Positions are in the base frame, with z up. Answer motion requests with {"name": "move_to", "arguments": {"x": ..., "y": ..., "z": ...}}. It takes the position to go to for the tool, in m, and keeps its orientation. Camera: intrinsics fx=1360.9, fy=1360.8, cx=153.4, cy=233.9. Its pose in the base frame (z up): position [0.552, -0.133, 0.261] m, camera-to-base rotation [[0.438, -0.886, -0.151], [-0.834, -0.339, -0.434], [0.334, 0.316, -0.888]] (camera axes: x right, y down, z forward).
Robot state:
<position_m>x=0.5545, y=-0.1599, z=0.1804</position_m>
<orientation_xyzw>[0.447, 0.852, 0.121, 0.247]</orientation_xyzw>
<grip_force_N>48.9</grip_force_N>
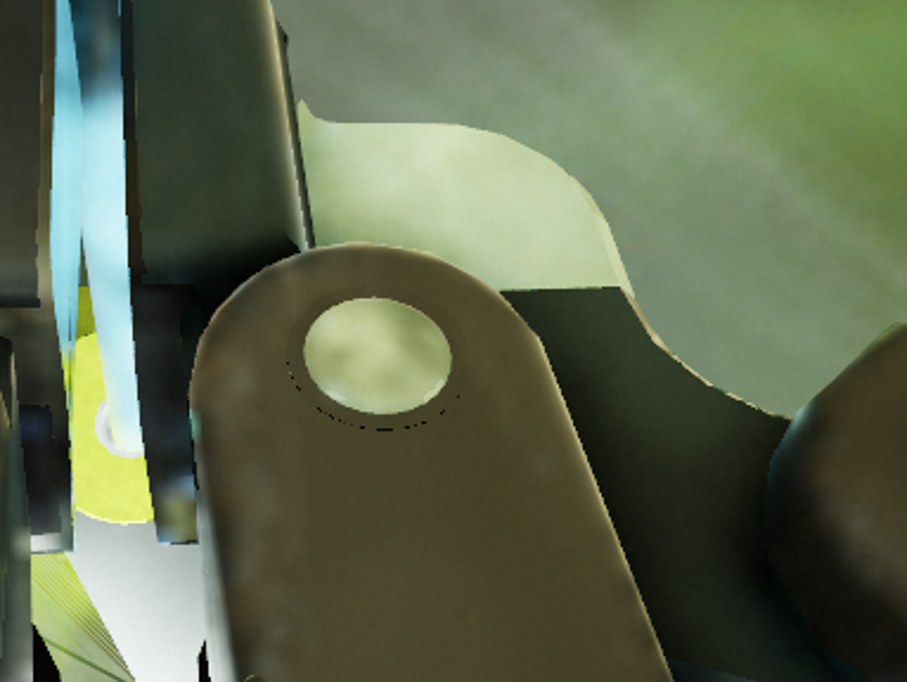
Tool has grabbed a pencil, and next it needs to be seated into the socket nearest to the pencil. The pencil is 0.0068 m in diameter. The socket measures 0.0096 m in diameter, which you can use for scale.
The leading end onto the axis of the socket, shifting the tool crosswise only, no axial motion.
{"name": "move_to", "arguments": {"x": 0.5569, "y": -0.1615, "z": 0.1801}}
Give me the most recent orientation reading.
[0.447, 0.852, 0.121, 0.247]
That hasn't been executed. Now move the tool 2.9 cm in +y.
{"name": "move_to", "arguments": {"x": 0.5545, "y": -0.1309, "z": 0.1804}}
